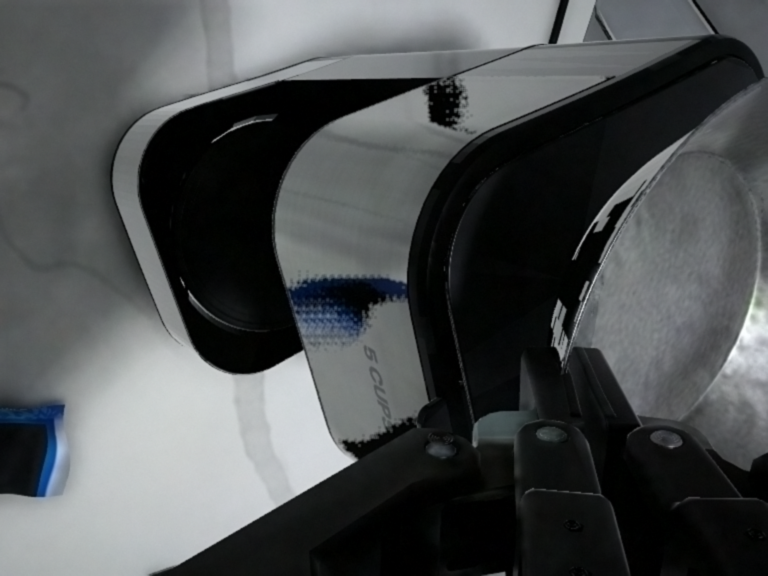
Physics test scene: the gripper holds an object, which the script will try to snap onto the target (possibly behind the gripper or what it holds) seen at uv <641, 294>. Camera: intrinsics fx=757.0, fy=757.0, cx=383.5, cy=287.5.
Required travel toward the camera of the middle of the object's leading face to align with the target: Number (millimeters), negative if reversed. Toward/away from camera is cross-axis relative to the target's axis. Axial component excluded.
-23.9

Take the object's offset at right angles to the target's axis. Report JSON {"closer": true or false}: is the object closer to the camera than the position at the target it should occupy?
{"closer": true}

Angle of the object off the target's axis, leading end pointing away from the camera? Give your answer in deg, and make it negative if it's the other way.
0

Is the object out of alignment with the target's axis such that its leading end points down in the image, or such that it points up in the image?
Up

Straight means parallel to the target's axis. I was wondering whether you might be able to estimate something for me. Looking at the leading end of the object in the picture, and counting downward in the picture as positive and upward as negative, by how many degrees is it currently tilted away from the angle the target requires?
-6°

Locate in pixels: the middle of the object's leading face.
[656, 306]

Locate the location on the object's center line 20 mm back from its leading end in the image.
[722, 331]

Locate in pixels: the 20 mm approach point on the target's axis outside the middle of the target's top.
[699, 308]

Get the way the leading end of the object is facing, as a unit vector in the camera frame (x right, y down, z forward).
[-0.57, -0.30, 0.76]

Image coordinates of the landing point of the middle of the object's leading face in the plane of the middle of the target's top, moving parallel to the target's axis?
[595, 291]
